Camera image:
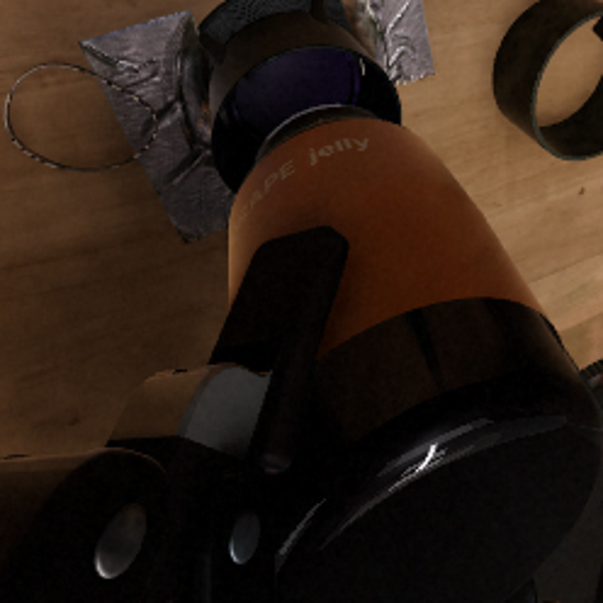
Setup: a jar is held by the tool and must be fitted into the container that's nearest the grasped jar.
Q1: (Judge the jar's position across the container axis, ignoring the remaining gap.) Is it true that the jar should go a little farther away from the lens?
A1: No

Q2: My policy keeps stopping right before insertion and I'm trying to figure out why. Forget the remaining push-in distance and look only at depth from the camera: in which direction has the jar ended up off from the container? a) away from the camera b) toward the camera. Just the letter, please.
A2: a

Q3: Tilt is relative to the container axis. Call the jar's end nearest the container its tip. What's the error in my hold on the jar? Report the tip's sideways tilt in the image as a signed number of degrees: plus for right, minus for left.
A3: 4°
